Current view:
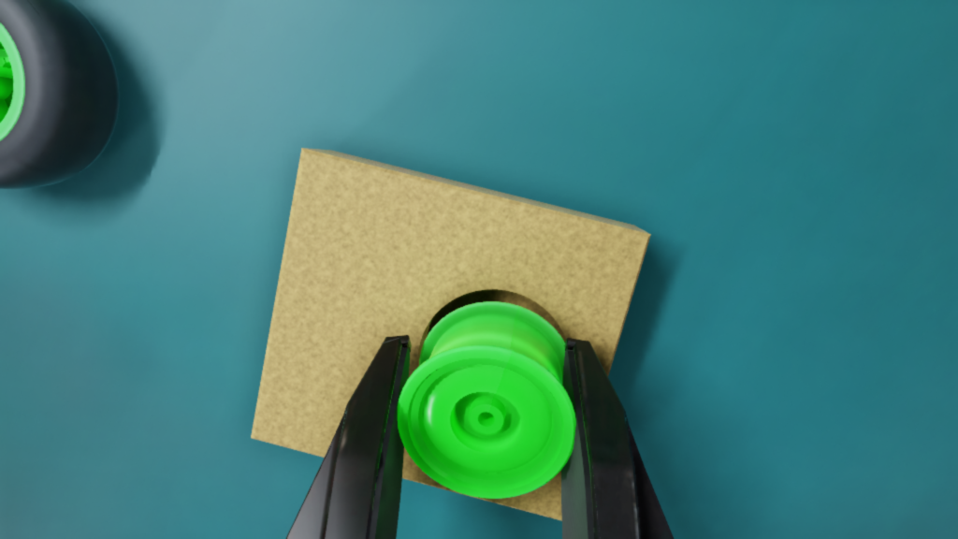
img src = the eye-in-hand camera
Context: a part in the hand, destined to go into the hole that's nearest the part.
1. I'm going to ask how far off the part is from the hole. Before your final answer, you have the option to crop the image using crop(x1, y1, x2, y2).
crop(340, 170, 610, 440)
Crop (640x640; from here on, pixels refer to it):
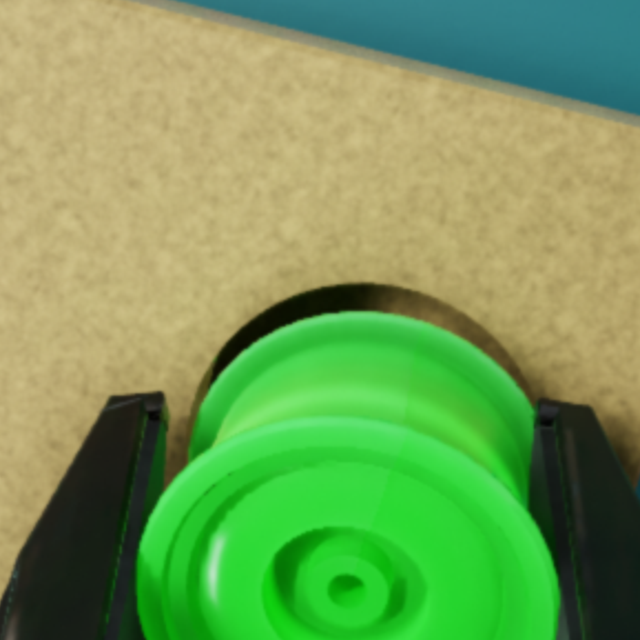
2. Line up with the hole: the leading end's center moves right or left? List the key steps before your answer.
Leading end at (369, 477), hole at (363, 460)
Gap along the axis ≈ 3.6 mm
Pushed straight in, it lands at (371, 464)
Its miss has a component of 7.7 px right
Scale that way ≈ 10.47 px/mm
Offset = 7.7 / 10.47 = 0.7 mm
=> Left
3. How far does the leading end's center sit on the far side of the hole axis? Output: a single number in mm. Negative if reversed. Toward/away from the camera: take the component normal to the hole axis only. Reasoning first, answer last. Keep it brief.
Leading end at (369, 477), hole at (363, 460)
Gap along the axis ≈ 3.6 mm
Pushed straight in, it lands at (371, 464)
Its miss has a component of 2.4 px to the far side
Scale that way ≈ 9.99 px/mm
Offset = 2.4 / 9.99 = 0.2 mm
=> 0.2
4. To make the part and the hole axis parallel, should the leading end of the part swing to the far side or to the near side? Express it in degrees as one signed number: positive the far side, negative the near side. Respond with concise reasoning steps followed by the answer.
If it were straight, the part would be seen about 20° from end-on
It's seen about 31° from end-on
Its back end leans 31 - 20 = 11° to the far side, so its leading end points to the near side
=> 11
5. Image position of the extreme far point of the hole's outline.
(338, 627)
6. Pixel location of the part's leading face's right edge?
(550, 508)
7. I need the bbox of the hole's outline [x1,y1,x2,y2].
[185, 283, 546, 629]
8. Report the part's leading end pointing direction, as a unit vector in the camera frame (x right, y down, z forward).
[0.13, -0.35, 0.93]
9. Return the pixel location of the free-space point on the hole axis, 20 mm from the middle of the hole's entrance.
(350, 544)
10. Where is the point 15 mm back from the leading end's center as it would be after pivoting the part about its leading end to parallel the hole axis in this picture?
(359, 541)
